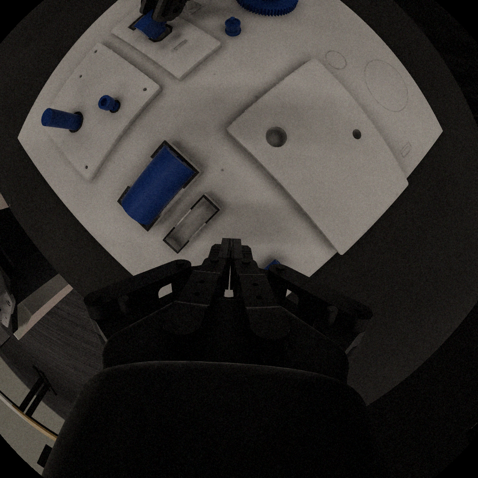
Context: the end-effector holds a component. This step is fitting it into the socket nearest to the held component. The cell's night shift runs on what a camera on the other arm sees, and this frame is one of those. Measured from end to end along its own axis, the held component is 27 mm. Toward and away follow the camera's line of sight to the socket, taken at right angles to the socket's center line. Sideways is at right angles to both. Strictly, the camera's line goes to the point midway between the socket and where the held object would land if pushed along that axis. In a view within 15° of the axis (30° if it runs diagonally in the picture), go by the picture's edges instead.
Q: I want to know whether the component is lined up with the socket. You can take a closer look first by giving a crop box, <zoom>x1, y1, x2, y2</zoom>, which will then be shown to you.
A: <zoom>100, 0, 200, 100</zoom>
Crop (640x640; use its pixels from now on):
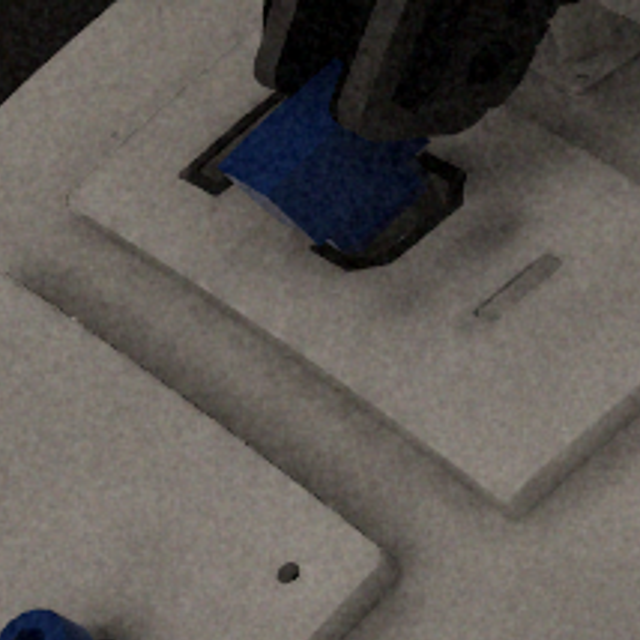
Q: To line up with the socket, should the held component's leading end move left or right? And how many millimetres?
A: Right, 1 mm
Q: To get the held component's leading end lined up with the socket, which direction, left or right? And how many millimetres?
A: Right, 1 mm
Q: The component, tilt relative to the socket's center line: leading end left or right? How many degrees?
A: Right, 6 degrees
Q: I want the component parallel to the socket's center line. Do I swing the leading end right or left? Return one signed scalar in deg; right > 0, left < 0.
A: -6
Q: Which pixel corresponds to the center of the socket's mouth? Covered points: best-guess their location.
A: (395, 215)
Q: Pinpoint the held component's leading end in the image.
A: (379, 209)
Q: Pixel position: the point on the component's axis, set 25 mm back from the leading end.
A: (303, 130)
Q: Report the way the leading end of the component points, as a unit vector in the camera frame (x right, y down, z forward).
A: [0.08, -0.38, 0.92]
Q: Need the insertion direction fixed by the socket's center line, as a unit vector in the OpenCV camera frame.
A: [-0.01, -0.31, 0.95]
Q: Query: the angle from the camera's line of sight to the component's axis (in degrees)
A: 42 degrees
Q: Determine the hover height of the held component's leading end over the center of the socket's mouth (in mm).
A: 4 mm
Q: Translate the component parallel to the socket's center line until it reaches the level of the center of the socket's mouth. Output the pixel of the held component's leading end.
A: (387, 223)
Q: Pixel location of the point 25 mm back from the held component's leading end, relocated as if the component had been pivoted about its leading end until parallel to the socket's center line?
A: (321, 116)
